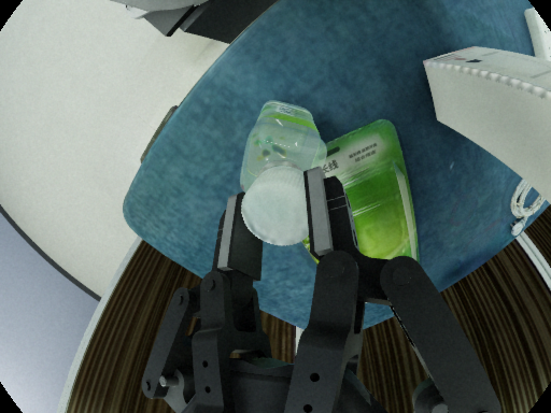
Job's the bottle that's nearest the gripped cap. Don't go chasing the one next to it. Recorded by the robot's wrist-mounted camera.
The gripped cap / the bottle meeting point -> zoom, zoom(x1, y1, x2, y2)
zoom(210, 80, 400, 270)
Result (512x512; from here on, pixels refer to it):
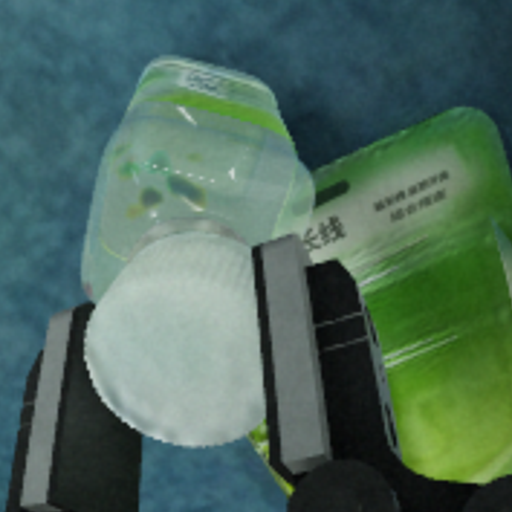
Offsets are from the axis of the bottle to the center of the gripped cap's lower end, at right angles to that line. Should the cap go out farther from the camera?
Yes
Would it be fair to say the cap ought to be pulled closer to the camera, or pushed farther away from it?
pushed
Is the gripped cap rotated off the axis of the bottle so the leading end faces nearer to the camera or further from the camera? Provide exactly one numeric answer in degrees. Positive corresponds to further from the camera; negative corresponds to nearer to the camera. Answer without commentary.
5
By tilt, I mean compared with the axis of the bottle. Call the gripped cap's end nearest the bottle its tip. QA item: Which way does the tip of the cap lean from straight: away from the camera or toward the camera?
The tip leans 5° away from the camera.
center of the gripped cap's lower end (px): (202,317)
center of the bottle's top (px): (191,279)
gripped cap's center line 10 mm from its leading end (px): (190,345)
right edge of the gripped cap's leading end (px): (292,328)
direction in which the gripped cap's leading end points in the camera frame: [0.23, -0.50, 0.84]
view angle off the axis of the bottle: 30°
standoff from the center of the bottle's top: 36.2 mm
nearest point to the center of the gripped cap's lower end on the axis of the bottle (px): (187,375)
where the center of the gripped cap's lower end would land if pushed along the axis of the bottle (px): (203,228)
